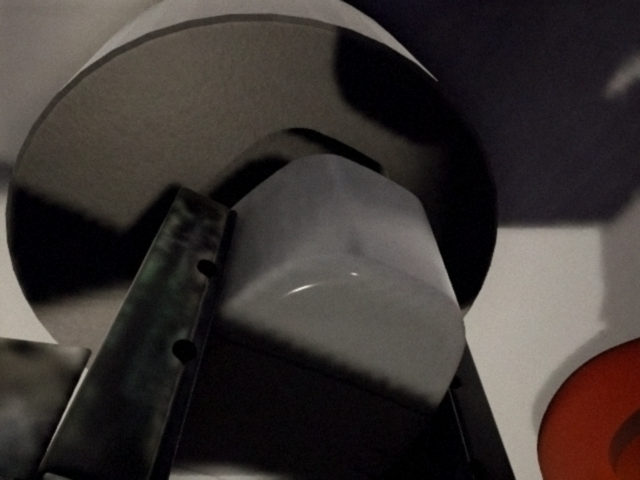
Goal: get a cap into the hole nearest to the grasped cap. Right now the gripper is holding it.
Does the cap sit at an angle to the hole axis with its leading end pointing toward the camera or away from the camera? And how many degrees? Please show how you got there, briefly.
If it were straight, the cap would be seen about 40° from end-on
It's seen about 40° from end-on
Its back end leans 40 - 40 = 0°
Final answer: 0°
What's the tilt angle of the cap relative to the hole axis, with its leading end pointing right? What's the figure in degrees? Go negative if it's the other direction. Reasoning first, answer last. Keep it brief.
Leading end at (289, 298)
20 mm back along its center line: (284, 414)
If it were straight, that would be at (301, 413)
The difference has a component of 17.0 px left
At about 8.94 px/mm, that's 17.0 / 8.94 = 1.9 mm
Its back end leans asin(1.9 / 20) = 5° that way, so its leading end points right
Final answer: 5
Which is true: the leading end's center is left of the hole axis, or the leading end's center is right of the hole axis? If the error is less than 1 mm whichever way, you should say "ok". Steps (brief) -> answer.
Leading end at (289, 298), hole at (266, 269)
Gap along the axis ≈ 9.3 mm
Pushed straight in, it lands at (286, 260)
Its miss has a component of 20.0 px right
Scale that way ≈ 6.28 px/mm
Offset = 20.0 / 6.28 = 3.2 mm
Final answer: Right
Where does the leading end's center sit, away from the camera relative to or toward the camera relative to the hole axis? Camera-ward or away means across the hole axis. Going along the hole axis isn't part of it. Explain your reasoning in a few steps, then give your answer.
Leading end at (289, 298), hole at (266, 269)
Gap along the axis ≈ 9.3 mm
Pushed straight in, it lands at (286, 260)
Its miss has a component of 7.6 px toward the camera
Scale that way ≈ 5.03 px/mm
Offset = 7.6 / 5.03 = 1.5 mm
Final answer: Toward
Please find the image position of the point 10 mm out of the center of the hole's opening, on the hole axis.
(268, 311)
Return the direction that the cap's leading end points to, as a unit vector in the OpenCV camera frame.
[-0.02, -0.55, 0.83]
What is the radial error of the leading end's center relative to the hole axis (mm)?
3.5 mm
